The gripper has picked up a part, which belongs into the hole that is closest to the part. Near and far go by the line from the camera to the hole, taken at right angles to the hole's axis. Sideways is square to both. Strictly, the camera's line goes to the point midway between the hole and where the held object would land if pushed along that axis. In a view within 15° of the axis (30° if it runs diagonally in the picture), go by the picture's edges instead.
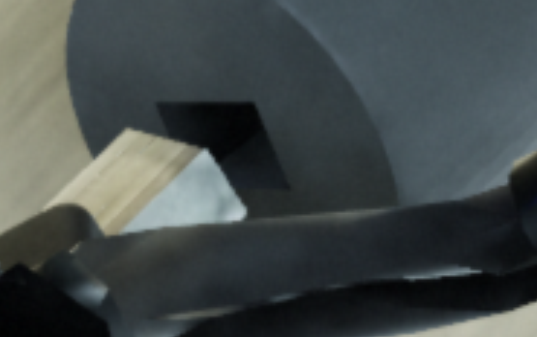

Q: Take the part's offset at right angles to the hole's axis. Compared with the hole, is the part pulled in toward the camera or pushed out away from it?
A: Pulled in

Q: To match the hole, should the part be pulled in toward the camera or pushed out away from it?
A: Pushed out

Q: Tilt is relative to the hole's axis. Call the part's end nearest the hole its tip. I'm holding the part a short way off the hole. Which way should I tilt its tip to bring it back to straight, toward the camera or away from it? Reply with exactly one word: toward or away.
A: away

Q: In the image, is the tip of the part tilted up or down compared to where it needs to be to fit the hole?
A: up

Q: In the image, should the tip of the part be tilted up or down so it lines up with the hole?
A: down

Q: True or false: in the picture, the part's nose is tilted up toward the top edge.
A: True
